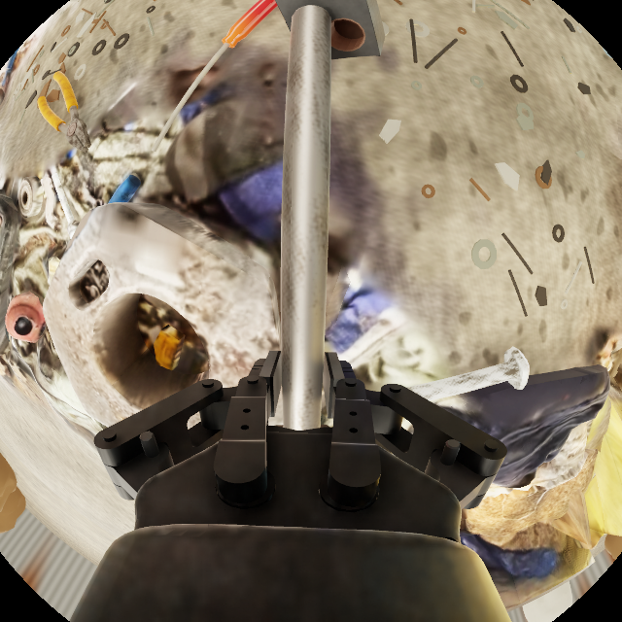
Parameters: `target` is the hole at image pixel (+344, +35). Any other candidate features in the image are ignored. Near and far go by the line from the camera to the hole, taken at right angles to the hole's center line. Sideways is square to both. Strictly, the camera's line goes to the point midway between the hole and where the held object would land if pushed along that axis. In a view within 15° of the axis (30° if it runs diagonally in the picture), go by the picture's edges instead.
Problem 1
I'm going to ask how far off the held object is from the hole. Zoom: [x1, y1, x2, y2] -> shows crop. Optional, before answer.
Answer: [190, 0, 410, 220]
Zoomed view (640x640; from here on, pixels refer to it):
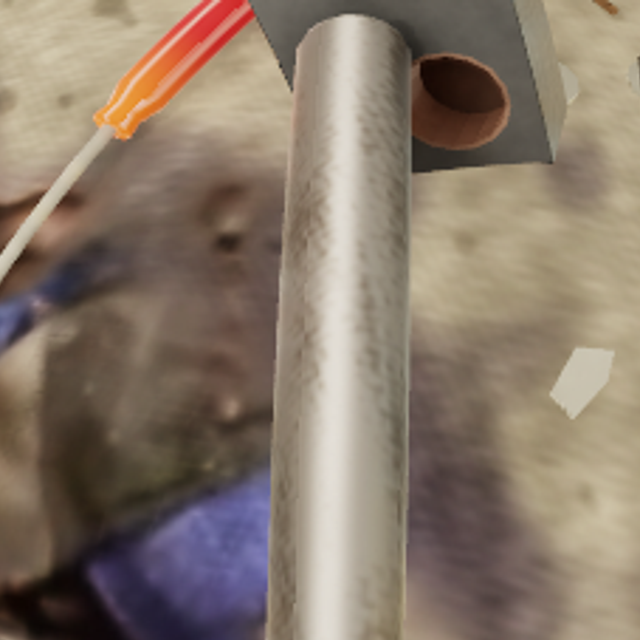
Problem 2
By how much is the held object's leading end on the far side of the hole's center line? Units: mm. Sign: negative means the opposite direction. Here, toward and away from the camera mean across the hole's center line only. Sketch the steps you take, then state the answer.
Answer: Leading end at [353, 47], hole at [450, 102]
Gap along the axis ≈ 5.7 mm
Pushed straight in, it lands at [361, 40]
Its miss has a component of 5.9 px to the near side
Scale that way ≈ 4.09 px/mm
Offset = 5.9 / 4.09 = 1.4 mm
So: -1.4
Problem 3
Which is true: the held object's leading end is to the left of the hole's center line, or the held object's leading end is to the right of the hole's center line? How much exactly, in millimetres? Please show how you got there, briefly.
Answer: Leading end at [353, 47], hole at [450, 102]
Gap along the axis ≈ 5.7 mm
Pushed straight in, it lands at [361, 40]
Its miss has a component of 109.3 px left
Scale that way ≈ 4.75 px/mm
Offset = 109.3 / 4.75 = 23.0 mm
So: 23.0 mm left
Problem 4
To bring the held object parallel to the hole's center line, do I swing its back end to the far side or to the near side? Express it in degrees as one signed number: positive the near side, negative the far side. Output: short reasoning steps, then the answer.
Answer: Leading end at [353, 47]
50 mm back along its center line: [347, 223]
If it were straight, that would be at [270, 124]
The difference has a component of 67.6 px to the far side
At about 4.88 px/mm, that's 67.6 / 4.88 = 13.9 mm
Its back end leans asin(13.9 / 50) = 16° that way, so its leading end points to the near side
So: 16
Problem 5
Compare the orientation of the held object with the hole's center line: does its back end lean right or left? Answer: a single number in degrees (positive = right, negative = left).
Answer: 24
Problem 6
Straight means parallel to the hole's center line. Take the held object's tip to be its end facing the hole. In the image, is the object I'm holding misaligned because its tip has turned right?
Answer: No
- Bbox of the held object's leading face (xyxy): [300, 13, 407, 77]
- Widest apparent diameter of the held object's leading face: 107 px
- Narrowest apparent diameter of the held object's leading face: 64 px
